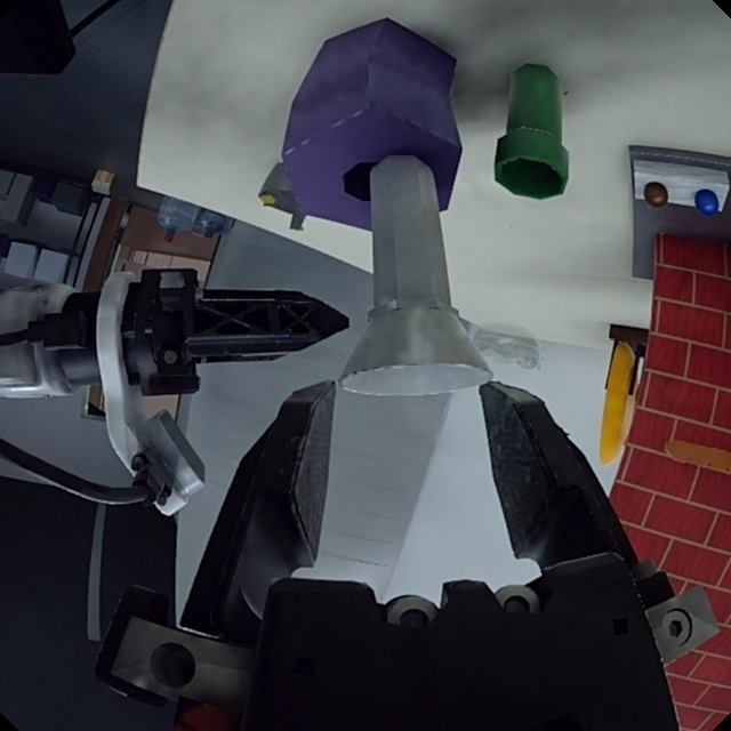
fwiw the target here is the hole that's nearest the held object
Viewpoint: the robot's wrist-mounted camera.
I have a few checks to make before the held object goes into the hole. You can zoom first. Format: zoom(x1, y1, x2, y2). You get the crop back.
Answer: zoom(240, 40, 600, 400)
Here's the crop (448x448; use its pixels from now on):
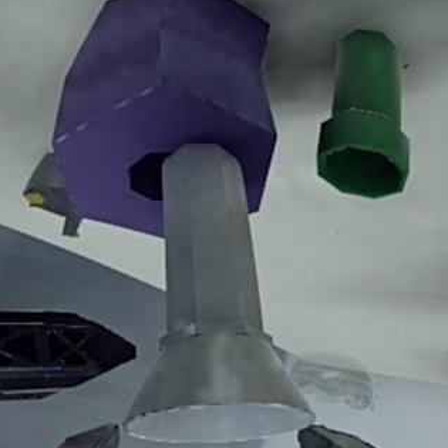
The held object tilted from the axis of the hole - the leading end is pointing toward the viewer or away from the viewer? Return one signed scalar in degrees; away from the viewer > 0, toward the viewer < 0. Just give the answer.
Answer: 1
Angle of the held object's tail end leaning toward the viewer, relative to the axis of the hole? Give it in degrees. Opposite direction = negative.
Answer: 1
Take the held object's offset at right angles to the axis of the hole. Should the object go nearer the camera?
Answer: No
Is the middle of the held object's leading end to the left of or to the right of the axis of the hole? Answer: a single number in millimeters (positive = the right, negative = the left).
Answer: 10.4
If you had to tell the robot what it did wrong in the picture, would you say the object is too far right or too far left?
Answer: I'd say it's too far right.
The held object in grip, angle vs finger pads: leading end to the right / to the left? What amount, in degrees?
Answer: left, 1°
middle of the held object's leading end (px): (199, 167)
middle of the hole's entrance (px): (166, 177)
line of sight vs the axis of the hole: 48°
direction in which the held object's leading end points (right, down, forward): [-0.01, -0.97, 0.24]
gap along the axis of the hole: 1.2 mm
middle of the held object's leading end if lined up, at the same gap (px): (166, 180)
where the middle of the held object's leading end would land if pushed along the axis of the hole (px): (199, 164)
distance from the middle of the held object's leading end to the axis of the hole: 11.7 mm
